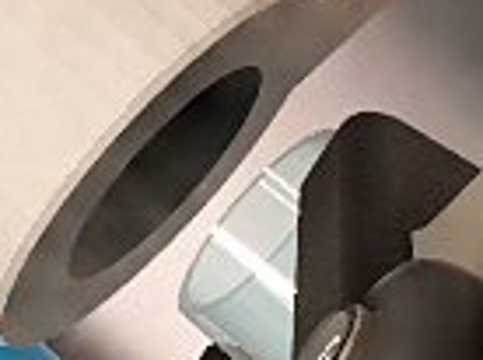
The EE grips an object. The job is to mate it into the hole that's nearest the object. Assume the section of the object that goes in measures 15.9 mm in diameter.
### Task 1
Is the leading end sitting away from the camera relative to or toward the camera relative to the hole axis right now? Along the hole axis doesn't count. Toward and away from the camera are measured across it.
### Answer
away
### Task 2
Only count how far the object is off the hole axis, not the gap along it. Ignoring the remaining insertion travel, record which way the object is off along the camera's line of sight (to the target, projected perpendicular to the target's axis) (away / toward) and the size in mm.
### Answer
Away, 11.0 mm
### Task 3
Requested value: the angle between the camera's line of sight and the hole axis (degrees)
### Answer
76 degrees
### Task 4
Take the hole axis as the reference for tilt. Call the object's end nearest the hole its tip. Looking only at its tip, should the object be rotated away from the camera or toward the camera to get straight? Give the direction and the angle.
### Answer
Toward the camera, 5°
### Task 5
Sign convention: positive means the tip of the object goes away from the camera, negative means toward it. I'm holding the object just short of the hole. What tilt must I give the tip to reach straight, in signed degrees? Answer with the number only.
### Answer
-5
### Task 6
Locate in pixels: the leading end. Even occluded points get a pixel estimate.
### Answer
(261, 223)
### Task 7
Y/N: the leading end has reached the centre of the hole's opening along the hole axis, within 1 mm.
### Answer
no
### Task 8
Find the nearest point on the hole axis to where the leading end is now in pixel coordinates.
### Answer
(217, 219)
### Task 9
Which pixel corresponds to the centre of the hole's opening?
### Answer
(166, 173)
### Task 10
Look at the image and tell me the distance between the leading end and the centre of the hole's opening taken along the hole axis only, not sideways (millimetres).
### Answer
4.2 mm
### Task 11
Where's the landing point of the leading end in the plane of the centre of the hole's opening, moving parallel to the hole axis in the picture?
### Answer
(214, 181)
